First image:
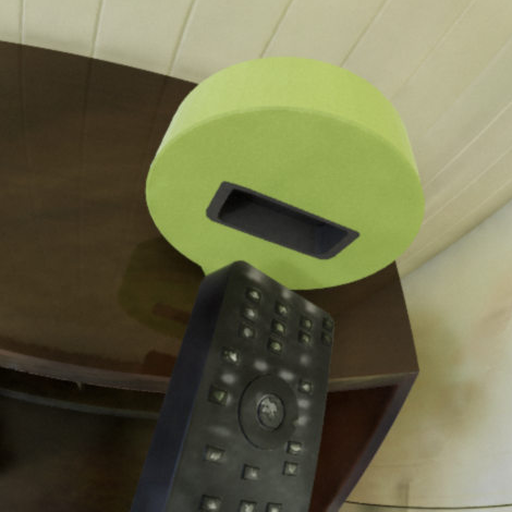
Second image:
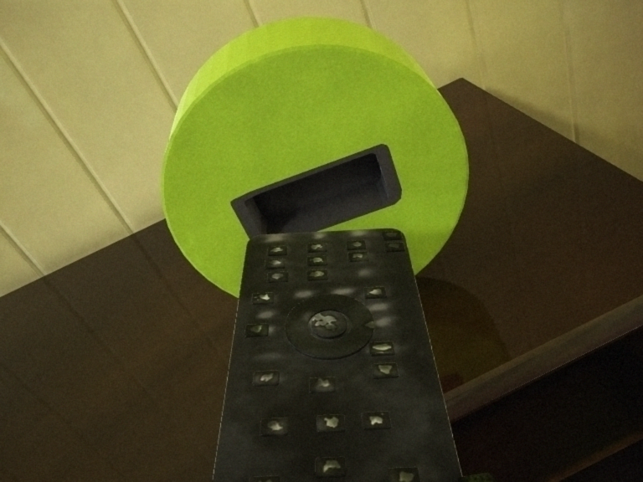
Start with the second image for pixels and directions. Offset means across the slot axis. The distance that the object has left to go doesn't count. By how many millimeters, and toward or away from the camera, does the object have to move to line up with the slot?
1.5 mm toward the camera.
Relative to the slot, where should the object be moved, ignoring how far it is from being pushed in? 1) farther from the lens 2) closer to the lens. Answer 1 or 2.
2
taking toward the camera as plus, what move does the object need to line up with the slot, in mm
+1.5 mm
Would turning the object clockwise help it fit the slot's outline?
No.
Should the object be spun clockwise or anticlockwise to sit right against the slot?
anticlockwise
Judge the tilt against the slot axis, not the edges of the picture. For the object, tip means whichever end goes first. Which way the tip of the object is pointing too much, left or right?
It points too much to the right.
